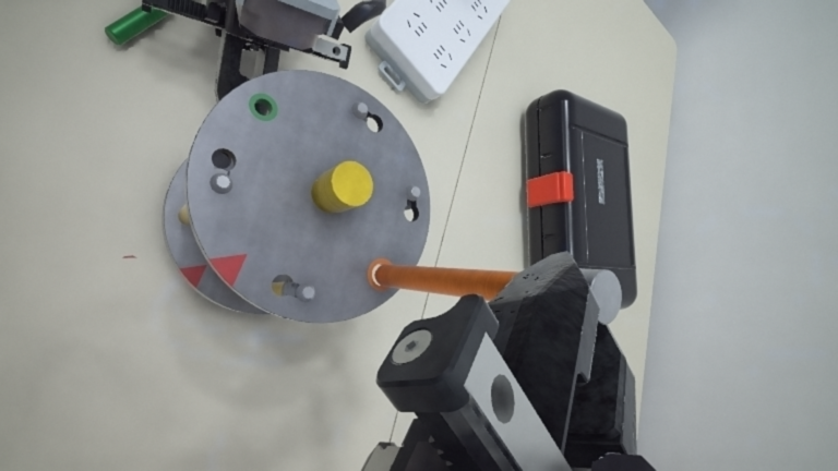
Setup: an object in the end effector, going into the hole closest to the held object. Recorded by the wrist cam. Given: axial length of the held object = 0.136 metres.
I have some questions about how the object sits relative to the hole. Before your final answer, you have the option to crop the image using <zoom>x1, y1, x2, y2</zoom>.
<zoom>350, 220, 460, 330</zoom>
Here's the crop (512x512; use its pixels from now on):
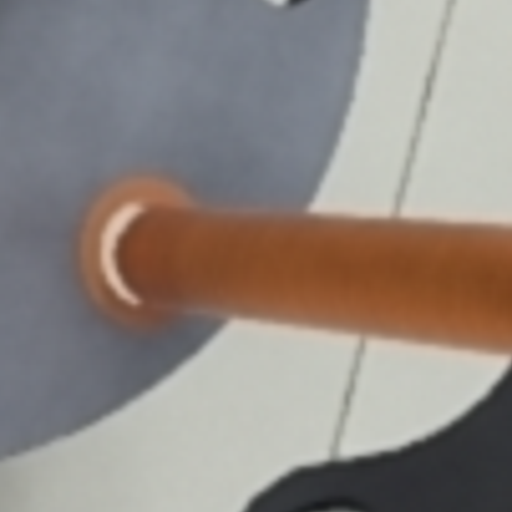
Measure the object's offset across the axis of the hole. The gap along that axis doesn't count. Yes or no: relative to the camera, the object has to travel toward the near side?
No
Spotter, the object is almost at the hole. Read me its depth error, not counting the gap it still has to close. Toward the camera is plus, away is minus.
+1.8 mm
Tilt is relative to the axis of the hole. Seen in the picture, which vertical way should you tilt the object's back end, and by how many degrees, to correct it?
Up, 5°
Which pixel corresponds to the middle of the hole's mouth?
(147, 252)
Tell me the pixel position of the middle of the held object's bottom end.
(144, 254)
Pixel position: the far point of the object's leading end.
(180, 252)
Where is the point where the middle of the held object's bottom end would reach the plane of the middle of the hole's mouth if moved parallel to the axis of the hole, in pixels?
(134, 255)
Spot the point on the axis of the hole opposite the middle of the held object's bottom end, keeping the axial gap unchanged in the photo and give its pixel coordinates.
(157, 252)
